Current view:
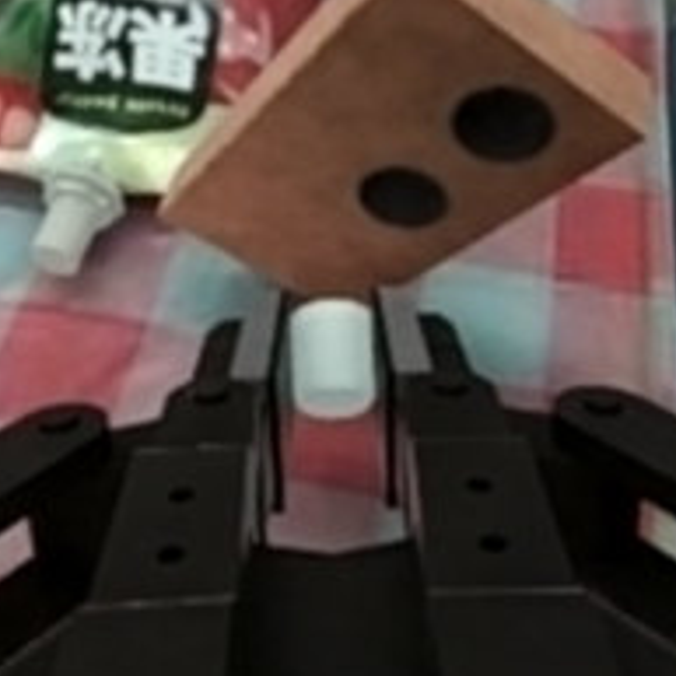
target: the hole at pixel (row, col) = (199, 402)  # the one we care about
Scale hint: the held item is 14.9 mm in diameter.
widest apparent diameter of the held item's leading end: 84 px
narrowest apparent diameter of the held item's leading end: 40 px
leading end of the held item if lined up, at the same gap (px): (381, 298)
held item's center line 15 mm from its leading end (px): (334, 398)
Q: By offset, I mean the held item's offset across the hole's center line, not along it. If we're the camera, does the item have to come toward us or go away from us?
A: toward us
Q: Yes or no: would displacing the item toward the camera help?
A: Yes
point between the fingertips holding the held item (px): (331, 356)
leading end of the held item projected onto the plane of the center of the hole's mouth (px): (355, 224)
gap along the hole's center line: 22.0 mm
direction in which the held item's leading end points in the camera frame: [-0.02, -0.86, 0.52]
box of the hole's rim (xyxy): [359, 169, 446, 226]
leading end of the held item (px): (332, 320)
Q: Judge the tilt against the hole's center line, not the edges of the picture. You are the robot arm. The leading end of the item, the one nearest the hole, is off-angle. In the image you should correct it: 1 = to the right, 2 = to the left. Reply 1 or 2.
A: 1
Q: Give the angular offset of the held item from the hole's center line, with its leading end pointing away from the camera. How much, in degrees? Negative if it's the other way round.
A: -2
